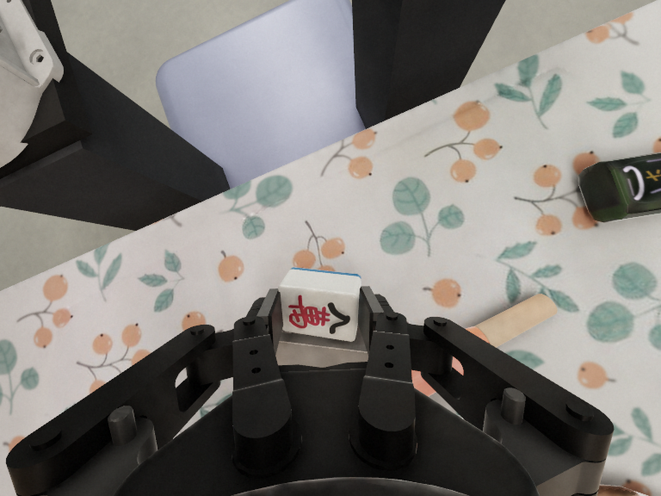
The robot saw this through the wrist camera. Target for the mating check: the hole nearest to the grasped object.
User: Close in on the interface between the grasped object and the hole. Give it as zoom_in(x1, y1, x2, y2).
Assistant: zoom_in(230, 250, 360, 380)
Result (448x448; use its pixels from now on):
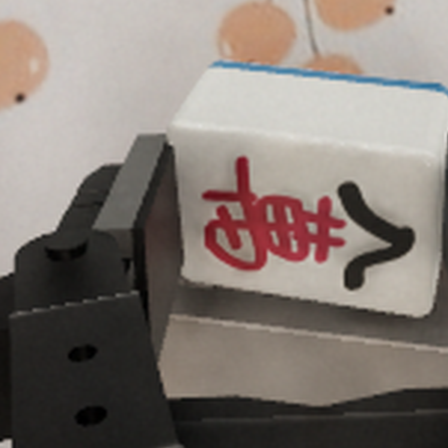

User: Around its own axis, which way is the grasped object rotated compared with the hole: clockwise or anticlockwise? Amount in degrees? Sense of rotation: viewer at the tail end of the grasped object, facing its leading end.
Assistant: 4° clockwise

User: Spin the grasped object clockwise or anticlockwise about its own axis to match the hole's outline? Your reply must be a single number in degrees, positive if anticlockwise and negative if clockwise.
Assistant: 4

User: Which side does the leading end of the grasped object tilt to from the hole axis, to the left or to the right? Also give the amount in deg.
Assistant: 1° right

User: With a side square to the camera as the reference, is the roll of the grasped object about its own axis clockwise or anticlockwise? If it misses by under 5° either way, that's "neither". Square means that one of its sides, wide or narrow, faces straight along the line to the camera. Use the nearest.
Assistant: Clockwise

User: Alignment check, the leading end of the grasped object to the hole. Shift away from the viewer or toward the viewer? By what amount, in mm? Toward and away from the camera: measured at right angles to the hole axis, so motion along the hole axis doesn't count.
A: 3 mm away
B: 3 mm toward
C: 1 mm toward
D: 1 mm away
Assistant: A

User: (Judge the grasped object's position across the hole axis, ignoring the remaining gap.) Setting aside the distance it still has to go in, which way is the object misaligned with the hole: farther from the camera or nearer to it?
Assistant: Nearer

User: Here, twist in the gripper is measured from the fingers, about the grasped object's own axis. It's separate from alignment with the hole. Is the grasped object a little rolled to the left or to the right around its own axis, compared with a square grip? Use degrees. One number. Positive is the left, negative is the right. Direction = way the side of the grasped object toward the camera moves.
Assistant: 15

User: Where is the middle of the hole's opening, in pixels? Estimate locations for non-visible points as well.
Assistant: [314, 254]

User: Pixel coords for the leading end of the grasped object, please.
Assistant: [316, 259]

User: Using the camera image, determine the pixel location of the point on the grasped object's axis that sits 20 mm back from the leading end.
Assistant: [315, 165]

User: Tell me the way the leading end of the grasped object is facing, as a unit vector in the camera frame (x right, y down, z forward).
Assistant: [0.00, 0.90, 0.43]

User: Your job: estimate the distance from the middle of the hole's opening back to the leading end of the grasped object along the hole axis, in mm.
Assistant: 1

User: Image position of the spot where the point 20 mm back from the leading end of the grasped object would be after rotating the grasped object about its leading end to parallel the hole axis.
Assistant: [317, 164]

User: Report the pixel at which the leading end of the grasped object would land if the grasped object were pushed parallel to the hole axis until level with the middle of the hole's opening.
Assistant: [316, 264]
